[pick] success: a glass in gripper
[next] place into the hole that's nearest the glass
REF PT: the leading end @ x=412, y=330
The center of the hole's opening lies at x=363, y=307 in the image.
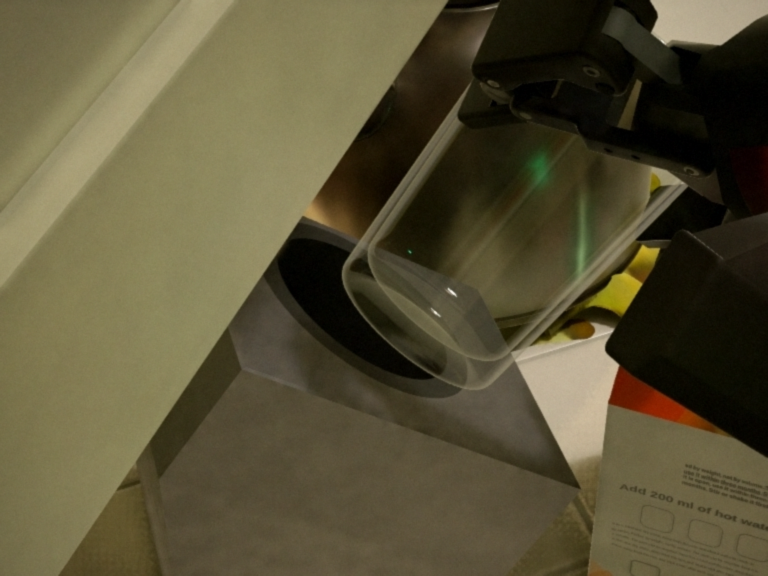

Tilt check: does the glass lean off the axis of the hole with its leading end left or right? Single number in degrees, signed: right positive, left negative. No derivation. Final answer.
-1
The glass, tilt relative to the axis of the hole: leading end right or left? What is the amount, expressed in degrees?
1° left
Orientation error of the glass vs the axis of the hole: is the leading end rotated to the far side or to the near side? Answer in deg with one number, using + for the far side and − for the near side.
-6
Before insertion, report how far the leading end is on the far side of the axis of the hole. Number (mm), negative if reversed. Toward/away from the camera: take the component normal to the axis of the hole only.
-4.2
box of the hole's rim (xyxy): [277, 238, 446, 379]
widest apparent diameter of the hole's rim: 204 px
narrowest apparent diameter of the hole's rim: 82 px
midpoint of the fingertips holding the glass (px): x=547, y=161
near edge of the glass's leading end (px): x=396, y=352
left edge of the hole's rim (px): x=282, y=243
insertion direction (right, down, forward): [-0.57, 0.73, 0.39]
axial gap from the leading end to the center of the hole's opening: 6.6 mm
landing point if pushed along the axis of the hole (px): x=401, y=343
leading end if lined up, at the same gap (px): x=373, y=294
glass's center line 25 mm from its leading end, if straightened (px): x=452, y=279
